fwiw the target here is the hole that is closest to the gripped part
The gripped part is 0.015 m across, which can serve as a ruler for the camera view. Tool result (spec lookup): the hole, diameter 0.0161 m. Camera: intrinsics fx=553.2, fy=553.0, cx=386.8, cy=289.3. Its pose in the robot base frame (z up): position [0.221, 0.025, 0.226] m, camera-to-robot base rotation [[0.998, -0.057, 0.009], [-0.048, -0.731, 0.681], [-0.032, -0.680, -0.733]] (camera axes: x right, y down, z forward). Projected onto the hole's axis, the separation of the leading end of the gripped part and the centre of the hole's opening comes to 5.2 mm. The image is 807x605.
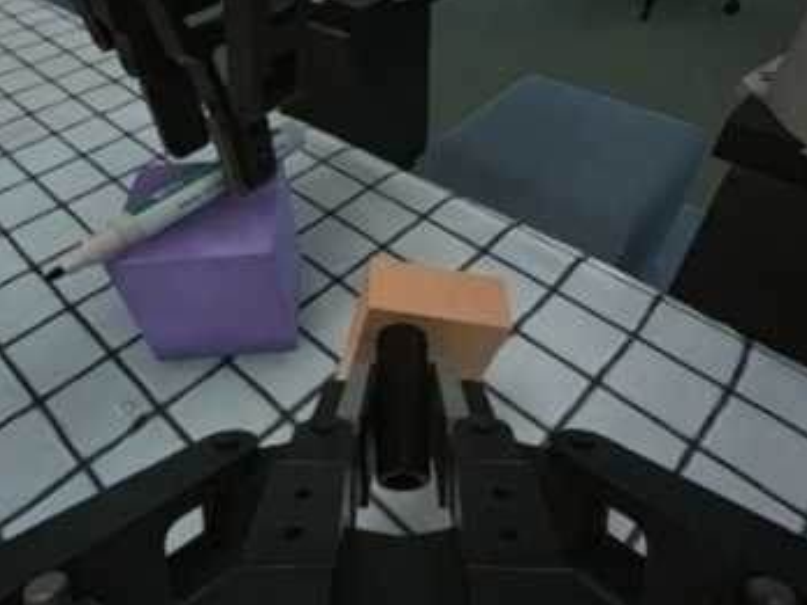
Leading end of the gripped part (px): [401, 341]
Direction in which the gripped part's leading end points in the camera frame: [0.01, -0.75, 0.66]
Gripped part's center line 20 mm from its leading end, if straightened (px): [402, 402]
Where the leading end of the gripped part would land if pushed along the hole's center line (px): [401, 327]
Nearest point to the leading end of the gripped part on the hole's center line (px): [401, 353]
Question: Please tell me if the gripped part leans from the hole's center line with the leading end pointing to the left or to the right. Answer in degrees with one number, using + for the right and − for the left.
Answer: 0
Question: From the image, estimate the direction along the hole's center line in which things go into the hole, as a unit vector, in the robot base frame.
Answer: [0.05, 1.00, 0.00]
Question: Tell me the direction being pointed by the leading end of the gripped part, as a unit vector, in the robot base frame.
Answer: [0.06, 1.00, 0.03]
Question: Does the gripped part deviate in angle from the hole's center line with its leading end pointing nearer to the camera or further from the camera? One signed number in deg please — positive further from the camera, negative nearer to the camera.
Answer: -2
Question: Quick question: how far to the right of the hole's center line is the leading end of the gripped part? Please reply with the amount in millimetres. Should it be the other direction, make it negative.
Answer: 0.2
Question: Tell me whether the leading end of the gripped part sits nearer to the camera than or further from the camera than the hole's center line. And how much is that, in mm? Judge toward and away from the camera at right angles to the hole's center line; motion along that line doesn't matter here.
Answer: 6.0 mm nearer
